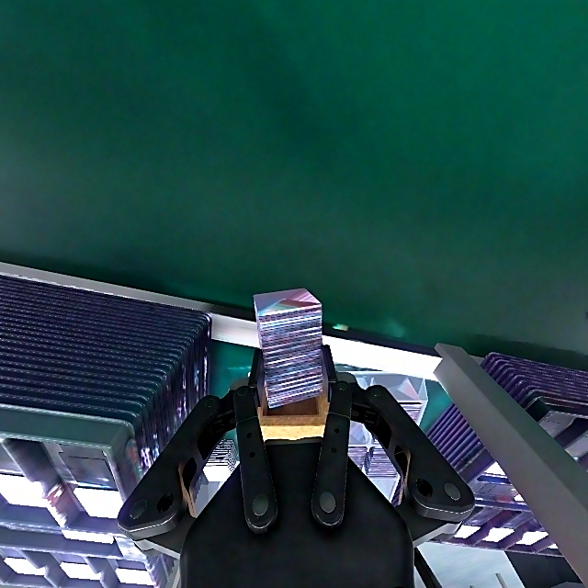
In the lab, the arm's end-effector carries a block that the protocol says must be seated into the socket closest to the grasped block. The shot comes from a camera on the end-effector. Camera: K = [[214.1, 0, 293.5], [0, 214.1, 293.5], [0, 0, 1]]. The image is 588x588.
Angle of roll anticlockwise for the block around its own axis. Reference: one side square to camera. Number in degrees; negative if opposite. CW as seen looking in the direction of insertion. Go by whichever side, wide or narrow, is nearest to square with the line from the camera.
11
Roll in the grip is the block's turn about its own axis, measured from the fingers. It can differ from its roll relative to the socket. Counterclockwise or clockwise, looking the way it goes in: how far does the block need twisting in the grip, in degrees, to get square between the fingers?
clockwise, 14 degrees
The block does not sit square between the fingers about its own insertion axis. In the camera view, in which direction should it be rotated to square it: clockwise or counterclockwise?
Clockwise
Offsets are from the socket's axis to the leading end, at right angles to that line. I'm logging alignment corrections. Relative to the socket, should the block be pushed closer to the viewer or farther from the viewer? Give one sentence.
It should be pushed closer to the viewer.
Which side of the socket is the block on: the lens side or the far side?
the far side
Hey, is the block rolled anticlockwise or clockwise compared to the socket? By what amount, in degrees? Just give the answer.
Anticlockwise, 15°
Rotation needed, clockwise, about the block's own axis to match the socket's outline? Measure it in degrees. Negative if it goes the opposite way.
15
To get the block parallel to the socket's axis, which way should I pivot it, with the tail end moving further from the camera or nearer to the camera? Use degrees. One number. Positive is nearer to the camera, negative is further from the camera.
7
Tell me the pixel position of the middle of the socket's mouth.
(291, 393)
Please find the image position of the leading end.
(290, 383)
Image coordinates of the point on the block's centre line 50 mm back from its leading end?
(287, 339)
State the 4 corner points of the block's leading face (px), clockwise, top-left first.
(262, 374), (307, 364), (323, 394), (269, 408)
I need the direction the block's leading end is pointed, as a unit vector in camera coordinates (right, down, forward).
[0.05, 0.94, 0.33]
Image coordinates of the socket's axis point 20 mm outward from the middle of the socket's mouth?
(290, 378)
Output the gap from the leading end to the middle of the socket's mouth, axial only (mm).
7 mm
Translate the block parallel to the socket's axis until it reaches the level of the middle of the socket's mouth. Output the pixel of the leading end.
(291, 389)
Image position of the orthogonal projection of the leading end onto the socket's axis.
(290, 387)
